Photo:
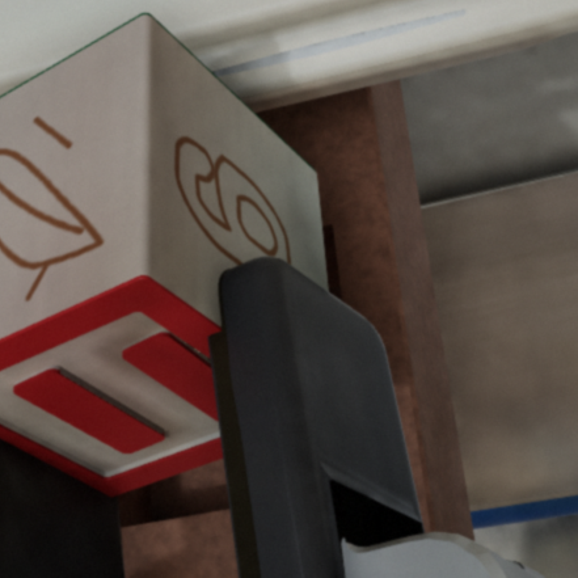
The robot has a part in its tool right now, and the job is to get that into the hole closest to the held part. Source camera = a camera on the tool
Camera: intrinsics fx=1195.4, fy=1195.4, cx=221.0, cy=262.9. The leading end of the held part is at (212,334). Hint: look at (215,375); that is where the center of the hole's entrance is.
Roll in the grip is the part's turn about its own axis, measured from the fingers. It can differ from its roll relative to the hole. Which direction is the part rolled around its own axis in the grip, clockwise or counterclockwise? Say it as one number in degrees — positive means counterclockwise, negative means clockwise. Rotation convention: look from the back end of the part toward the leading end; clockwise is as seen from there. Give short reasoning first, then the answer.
Across its leading end, its midline runs from (106,378) to (330,285)
Square in the fingers, that would run from (105,383) to (330,280)
So it's rolled about 2° clockwise
=> -2
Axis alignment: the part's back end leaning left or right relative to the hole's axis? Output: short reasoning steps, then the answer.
Leading end at (212,334)
20 mm back along its center line: (89,248)
If it were straight, that would be at (132,256)
The difference has a component of 48.8 px left
At about 9.67 px/mm, that's 48.8 / 9.67 = 5.0 mm
Its back end leans asin(5.0 / 20) = 14° that way, so its leading end points right
=> left
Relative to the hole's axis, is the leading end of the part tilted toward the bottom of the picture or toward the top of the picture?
down
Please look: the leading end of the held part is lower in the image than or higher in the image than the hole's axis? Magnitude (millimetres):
4.6 mm lower
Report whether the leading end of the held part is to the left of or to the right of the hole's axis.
right
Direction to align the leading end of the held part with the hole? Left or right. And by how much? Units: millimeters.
8.6 mm left
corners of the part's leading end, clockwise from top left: (109,270), (319,172), (343,416), (102,501)
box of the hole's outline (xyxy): [90, 223, 364, 532]
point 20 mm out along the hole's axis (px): (150,315)
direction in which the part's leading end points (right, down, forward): [0.59, 0.45, 0.67]
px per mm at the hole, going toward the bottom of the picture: 7.4
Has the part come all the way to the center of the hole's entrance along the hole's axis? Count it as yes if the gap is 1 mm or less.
no
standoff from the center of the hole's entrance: 22.5 mm
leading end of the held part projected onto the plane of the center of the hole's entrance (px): (280,401)
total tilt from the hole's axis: 16 degrees
